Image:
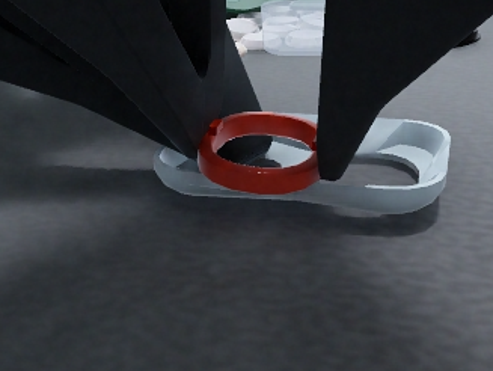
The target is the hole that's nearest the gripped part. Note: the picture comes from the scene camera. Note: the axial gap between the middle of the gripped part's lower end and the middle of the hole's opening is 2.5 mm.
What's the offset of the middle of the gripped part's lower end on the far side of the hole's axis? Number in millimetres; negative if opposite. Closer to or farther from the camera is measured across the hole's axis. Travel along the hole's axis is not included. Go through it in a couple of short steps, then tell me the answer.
Lower end at (263, 160), hole at (301, 146)
Gap along the axis ≈ 2.5 mm
Pushed straight in, it lands at (263, 173)
Its miss has a component of 27.4 px closer to the camera
Scale that way ≈ 1.99 px/mm
Offset = 27.4 / 1.99 = 13.8 mm
=> -13.8
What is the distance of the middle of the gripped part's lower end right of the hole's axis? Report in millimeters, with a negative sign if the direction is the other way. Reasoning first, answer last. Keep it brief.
Lower end at (263, 160), hole at (301, 146)
Gap along the axis ≈ 2.5 mm
Pushed straight in, it lands at (263, 173)
Its miss has a component of 37.7 px left
Scale that way ≈ 5.48 px/mm
Offset = 37.7 / 5.48 = 6.9 mm
=> -6.9
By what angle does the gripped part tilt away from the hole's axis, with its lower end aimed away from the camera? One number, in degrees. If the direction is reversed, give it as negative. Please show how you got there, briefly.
If it were straight, the gripped part would be seen about 68° from end-on
It's seen about 67° from end-on
Its rear end leans 68 - 67 = 1° closer to the camera, so its lower end points farther from the camera
=> 1
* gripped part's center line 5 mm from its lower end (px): (266, 133)
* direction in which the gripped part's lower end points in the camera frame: [-0.03, 0.87, 0.50]
